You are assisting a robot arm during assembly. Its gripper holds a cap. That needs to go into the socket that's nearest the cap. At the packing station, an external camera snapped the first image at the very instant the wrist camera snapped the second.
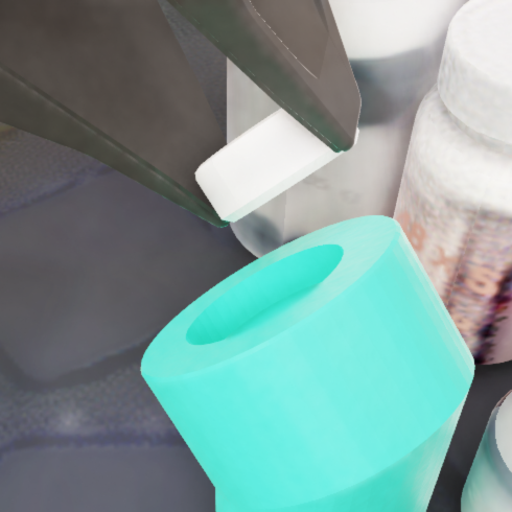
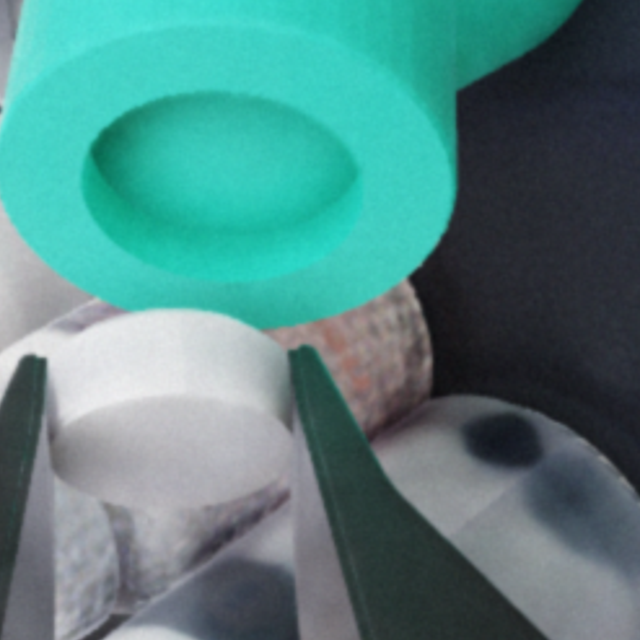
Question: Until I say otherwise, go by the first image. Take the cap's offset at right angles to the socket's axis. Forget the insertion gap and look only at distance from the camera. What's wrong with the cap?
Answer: Too far from the camera.
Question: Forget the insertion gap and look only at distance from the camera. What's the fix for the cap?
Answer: Move it toward the camera.
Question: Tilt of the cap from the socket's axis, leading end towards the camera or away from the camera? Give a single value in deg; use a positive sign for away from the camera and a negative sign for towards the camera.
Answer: -9
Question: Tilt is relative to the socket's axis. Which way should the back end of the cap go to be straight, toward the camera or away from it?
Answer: Toward the camera, by 9°.
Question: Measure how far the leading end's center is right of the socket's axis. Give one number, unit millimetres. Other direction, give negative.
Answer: +13.7
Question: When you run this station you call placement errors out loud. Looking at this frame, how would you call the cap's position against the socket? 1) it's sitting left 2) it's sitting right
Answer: 2
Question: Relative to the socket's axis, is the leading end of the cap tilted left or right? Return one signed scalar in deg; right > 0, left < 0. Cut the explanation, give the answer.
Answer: +2
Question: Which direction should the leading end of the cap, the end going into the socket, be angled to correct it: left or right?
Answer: left
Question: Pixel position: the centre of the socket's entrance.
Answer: (262, 293)
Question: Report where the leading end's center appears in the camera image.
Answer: (293, 183)
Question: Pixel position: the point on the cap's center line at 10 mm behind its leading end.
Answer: (262, 134)
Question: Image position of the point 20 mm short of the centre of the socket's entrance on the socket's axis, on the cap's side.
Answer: (200, 191)
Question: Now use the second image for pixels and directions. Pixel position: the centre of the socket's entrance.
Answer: (220, 192)
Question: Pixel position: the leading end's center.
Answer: (166, 367)
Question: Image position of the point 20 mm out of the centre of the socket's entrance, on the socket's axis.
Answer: (206, 343)
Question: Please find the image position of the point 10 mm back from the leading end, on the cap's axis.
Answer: (169, 448)
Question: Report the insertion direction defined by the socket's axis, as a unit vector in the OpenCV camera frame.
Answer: [0.13, -0.80, 0.59]
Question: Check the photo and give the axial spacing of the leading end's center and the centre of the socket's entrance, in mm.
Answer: 11.4 mm
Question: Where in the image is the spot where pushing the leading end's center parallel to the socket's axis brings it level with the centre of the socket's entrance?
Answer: (175, 285)
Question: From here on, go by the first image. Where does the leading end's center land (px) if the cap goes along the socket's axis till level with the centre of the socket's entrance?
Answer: (326, 239)
